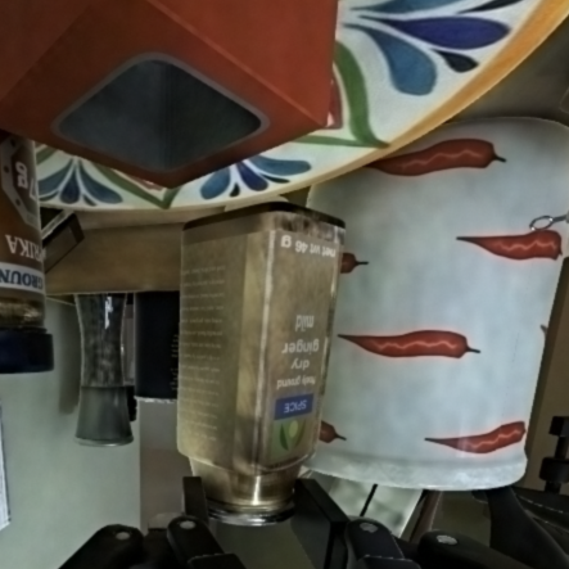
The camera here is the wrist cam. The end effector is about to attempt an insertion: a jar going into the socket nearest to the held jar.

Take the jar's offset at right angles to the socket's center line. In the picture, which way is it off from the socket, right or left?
right

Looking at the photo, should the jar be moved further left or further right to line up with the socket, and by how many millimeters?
Further left, 33.3 mm

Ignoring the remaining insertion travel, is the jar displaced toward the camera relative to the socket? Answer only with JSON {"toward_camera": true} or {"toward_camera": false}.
{"toward_camera": false}

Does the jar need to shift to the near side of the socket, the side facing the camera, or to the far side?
near

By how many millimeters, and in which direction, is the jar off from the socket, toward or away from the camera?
23.3 mm away from the camera

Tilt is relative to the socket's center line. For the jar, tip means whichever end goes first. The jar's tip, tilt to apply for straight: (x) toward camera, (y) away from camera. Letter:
y

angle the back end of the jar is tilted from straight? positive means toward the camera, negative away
-3.7°
